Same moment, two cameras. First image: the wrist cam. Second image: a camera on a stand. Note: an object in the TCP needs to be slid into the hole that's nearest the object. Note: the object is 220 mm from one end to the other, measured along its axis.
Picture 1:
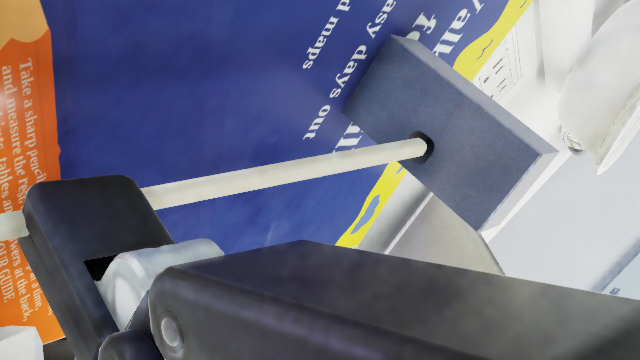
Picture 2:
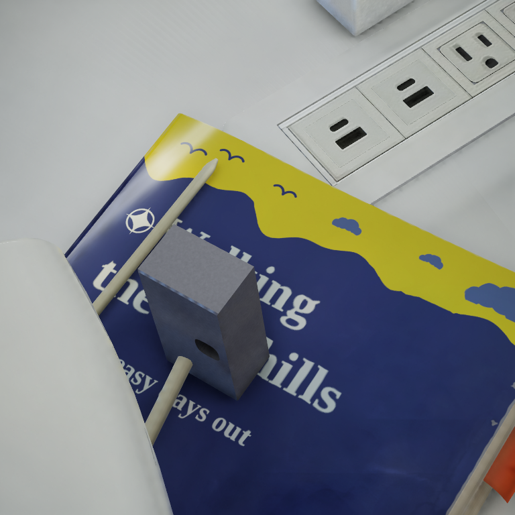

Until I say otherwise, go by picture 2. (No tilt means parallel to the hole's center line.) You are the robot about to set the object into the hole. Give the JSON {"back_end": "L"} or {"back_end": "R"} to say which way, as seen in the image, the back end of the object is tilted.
{"back_end": "R"}

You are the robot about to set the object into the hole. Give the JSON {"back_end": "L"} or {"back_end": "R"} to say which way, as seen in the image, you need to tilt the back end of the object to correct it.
{"back_end": "L"}

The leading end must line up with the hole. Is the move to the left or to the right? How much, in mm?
right, 4 mm

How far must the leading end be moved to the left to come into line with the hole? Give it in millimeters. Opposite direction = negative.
-4

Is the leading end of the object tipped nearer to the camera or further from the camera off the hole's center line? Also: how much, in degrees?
nearer, 1°

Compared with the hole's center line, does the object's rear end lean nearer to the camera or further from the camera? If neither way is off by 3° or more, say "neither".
neither

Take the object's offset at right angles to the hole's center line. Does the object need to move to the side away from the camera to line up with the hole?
Yes

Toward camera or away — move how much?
2 mm away from the camera.
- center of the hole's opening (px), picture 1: [418, 147]
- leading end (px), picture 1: [419, 146]
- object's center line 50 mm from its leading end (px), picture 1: [313, 167]
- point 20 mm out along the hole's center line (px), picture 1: [391, 149]
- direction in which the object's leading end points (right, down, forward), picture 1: [0.67, -0.14, 0.73]
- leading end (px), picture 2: [185, 359]
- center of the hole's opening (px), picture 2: [207, 350]
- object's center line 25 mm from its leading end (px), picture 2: [153, 424]
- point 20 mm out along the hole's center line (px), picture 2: [173, 395]
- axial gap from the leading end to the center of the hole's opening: 8 mm
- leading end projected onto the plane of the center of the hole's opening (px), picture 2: [199, 342]
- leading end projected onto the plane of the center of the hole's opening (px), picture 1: [429, 145]
